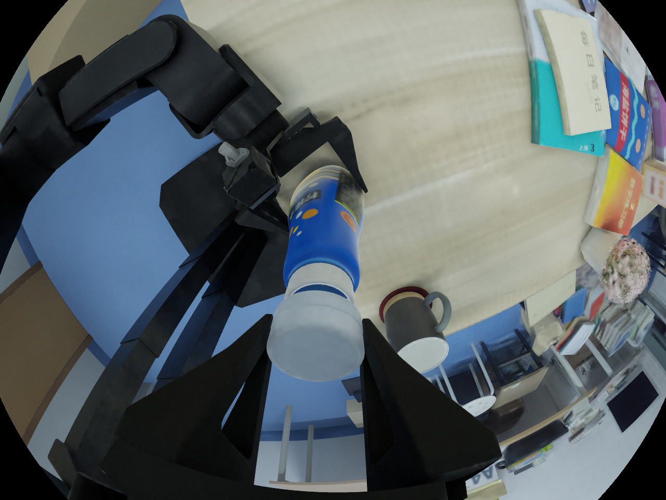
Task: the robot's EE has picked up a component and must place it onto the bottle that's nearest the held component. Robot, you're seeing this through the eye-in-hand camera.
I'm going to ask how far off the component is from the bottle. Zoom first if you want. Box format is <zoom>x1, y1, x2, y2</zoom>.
<zoom>250, 240, 380, 370</zoom>
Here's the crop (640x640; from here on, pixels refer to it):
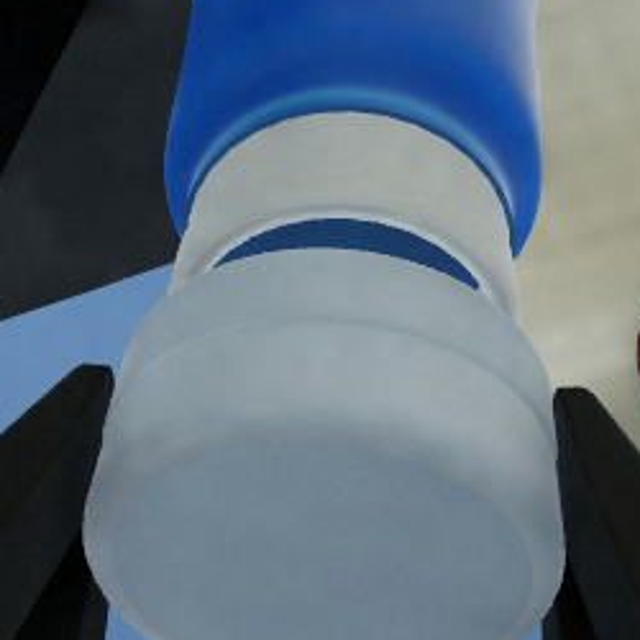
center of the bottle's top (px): [341, 343]
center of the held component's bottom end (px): [334, 413]
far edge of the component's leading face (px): [326, 546]
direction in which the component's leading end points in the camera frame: [0.01, -0.48, 0.88]
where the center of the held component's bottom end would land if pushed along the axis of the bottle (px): [337, 363]
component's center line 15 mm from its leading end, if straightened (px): [326, 534]

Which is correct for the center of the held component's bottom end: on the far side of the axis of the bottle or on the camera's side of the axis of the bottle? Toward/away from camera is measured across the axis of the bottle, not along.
far side

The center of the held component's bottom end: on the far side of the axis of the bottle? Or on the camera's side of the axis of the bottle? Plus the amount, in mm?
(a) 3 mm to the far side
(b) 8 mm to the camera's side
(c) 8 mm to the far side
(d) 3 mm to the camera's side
a

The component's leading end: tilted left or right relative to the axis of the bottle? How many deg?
1° right

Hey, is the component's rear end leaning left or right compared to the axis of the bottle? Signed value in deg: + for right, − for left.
-1

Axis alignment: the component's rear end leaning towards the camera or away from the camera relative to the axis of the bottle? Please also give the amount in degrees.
1° away
